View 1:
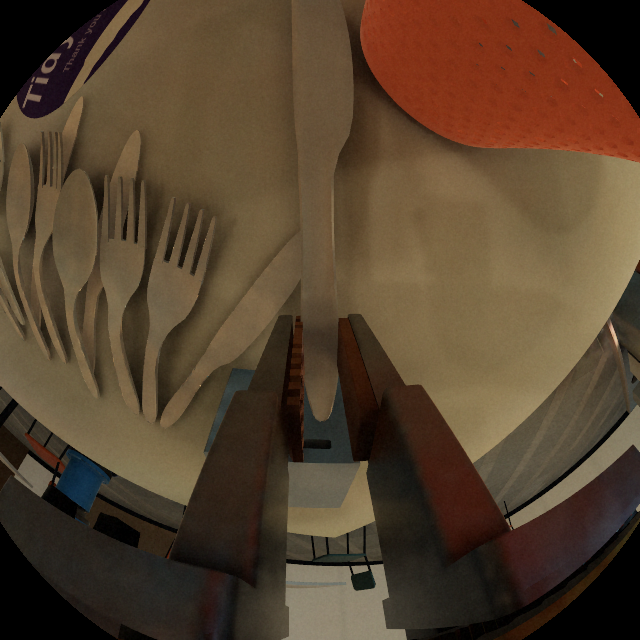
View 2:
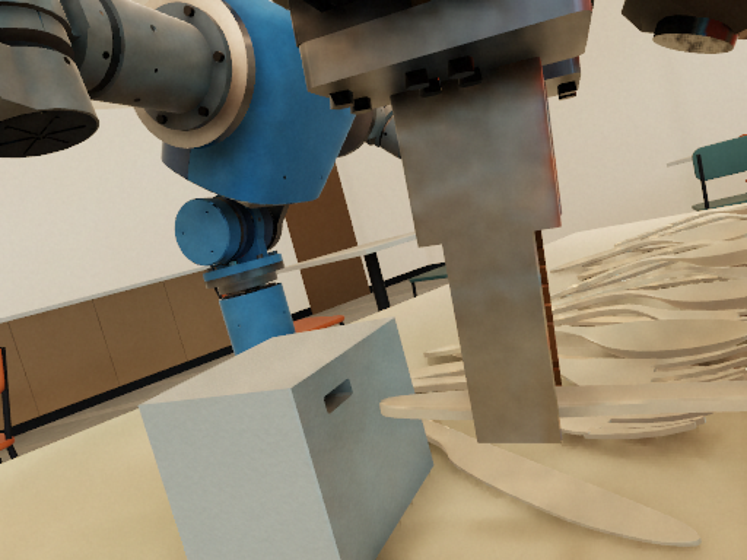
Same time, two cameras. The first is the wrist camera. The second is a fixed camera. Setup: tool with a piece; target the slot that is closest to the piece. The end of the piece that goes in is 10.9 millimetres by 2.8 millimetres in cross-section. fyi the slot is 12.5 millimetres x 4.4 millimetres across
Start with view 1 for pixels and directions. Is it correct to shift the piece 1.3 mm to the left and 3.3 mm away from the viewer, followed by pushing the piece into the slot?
Not yet. That move goes the wrong way. Swing the piece's back end 7 degrees to the right and 5 degrees toward the viewer, pivoting on its leading end. Shift the piece 1.3 mm to the left and 3.3 mm toward the viewer. Then guide it straight in.
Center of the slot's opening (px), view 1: [314, 443]
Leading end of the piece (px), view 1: [322, 419]
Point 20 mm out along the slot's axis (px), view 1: [319, 409]
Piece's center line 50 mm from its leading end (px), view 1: [318, 277]
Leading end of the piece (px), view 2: [381, 407]
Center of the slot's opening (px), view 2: [338, 395]
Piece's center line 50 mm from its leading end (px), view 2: [623, 399]
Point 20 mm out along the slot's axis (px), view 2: [414, 388]
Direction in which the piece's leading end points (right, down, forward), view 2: [-0.93, 0.12, 0.35]
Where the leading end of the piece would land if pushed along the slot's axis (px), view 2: [338, 410]
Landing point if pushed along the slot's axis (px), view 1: [319, 437]
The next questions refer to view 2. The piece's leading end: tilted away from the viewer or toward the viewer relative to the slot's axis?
Toward
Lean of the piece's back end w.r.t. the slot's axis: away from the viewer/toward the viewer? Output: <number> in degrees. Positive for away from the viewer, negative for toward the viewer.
8
